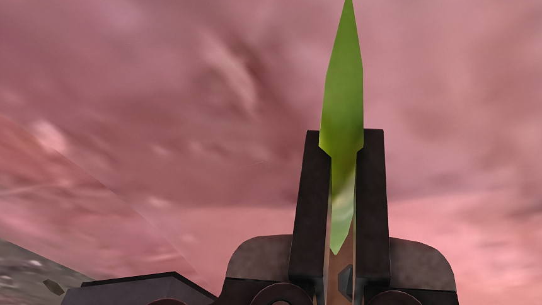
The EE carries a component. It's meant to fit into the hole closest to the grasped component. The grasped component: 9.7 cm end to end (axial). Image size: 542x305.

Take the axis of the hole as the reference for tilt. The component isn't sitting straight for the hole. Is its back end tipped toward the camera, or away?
Away
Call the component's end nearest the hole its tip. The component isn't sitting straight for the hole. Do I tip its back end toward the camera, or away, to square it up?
Toward
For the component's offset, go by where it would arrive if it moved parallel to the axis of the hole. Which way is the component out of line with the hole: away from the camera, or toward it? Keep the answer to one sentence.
It is out of line away from the camera.
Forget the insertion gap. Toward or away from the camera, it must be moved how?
Toward the camera
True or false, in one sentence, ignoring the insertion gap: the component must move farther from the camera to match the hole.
False, it must not move farther from the camera.
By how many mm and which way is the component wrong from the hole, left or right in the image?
9.1 mm left
